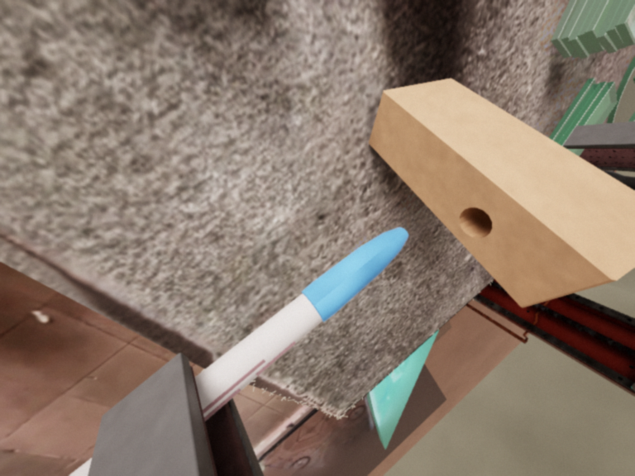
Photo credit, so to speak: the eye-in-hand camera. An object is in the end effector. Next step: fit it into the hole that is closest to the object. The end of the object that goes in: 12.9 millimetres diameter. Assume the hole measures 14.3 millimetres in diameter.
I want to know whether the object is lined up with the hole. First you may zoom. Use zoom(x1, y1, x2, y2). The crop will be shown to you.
zoom(320, 110, 590, 380)
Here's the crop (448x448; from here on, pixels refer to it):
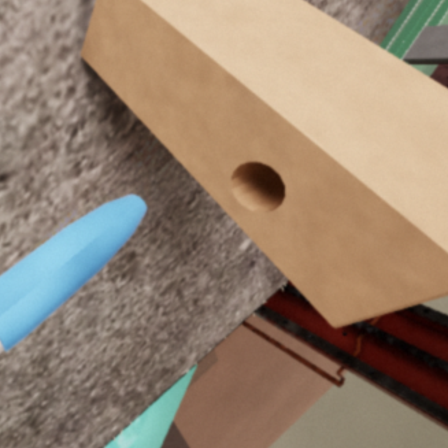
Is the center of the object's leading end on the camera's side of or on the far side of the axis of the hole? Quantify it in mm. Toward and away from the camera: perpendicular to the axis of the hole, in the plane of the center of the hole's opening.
0.4 mm to the far side
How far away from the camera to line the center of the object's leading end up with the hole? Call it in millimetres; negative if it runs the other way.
-0.4
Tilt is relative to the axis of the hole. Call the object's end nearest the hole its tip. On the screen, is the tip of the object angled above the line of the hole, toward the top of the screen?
Yes
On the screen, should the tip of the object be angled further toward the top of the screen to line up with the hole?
No
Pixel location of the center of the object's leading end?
[139, 201]
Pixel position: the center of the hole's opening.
[256, 187]
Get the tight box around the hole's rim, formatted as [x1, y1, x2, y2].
[230, 161, 285, 212]
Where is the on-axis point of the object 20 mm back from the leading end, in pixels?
[83, 247]
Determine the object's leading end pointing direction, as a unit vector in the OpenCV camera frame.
[0.78, -0.55, 0.31]
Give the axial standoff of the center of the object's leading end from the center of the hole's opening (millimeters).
34.6
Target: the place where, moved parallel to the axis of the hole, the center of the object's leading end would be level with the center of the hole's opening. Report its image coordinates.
[239, 160]
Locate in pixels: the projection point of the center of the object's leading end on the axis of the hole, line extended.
[156, 232]
